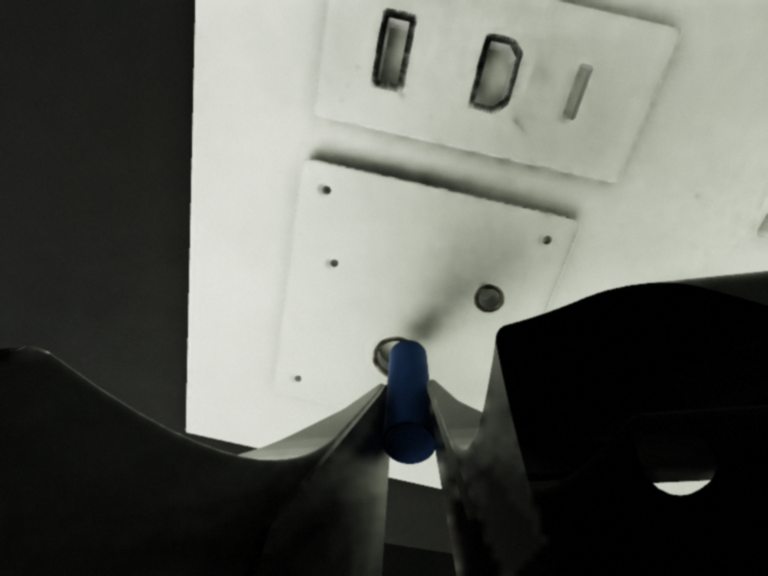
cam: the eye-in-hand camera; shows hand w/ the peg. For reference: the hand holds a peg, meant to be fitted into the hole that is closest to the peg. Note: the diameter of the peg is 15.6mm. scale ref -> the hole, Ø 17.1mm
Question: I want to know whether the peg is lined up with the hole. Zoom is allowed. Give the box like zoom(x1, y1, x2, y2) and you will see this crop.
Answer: zoom(290, 290, 480, 480)
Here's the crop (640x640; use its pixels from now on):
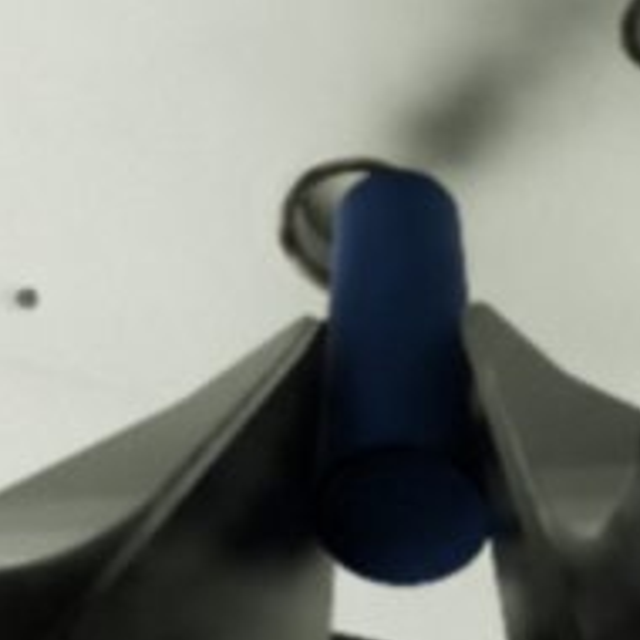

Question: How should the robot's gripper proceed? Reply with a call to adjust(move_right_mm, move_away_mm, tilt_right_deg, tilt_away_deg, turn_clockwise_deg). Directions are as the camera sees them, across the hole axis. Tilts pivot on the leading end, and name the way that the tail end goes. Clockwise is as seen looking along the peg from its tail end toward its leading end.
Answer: adjust(-5.2, 8.0, -1, 0, 0)

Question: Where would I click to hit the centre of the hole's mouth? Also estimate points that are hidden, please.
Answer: [358, 228]

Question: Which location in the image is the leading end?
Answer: [397, 222]

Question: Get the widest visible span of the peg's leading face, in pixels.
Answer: 125 px

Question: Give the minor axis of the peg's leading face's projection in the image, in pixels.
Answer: 109 px

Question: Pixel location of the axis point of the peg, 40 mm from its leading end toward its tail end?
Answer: [400, 445]

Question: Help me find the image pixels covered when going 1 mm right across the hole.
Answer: 7.3

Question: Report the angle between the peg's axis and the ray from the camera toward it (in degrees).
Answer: 31 degrees

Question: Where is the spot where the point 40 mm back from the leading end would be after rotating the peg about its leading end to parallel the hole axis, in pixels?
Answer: [395, 442]

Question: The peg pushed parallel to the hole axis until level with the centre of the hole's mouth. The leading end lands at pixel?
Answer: [398, 178]
